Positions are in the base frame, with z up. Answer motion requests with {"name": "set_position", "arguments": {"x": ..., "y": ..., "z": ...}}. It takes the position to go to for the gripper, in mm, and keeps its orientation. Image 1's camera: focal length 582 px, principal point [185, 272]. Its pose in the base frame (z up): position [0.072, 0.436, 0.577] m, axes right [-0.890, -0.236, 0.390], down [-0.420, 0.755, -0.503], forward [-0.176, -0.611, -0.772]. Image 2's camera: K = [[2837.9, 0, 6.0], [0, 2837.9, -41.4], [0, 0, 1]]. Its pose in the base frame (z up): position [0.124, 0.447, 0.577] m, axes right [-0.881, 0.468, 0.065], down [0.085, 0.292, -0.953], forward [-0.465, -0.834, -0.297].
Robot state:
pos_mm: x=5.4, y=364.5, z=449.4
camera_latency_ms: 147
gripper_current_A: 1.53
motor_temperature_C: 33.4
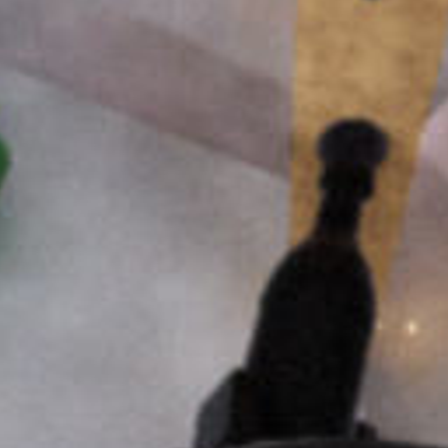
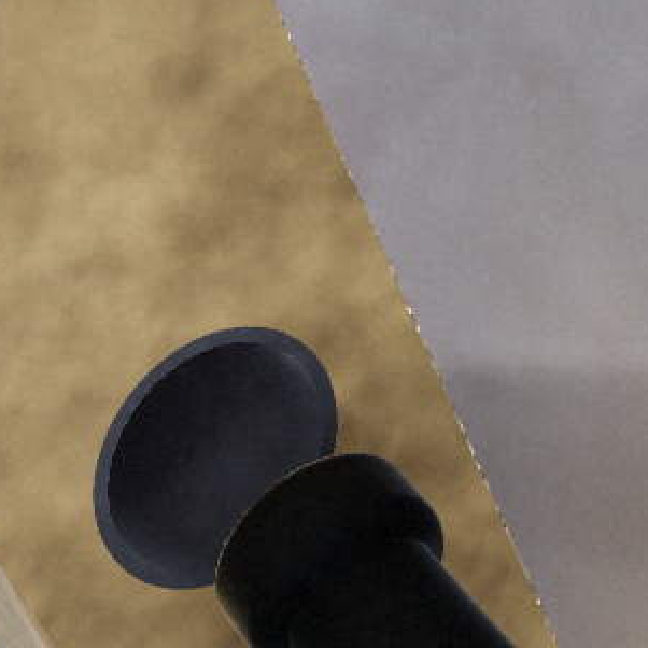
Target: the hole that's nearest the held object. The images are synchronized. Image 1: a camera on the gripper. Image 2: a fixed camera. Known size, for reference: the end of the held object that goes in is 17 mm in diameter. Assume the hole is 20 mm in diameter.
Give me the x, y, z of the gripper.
x=5.4, y=364.5, z=449.4
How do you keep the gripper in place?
{"name": "set_position", "arguments": {"x": 5.4, "y": 364.5, "z": 449.4}}
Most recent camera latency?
147 ms
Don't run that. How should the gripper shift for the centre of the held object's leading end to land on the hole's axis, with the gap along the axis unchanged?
{"name": "set_position", "arguments": {"x": 4.9, "y": 364.5, "z": 449.1}}
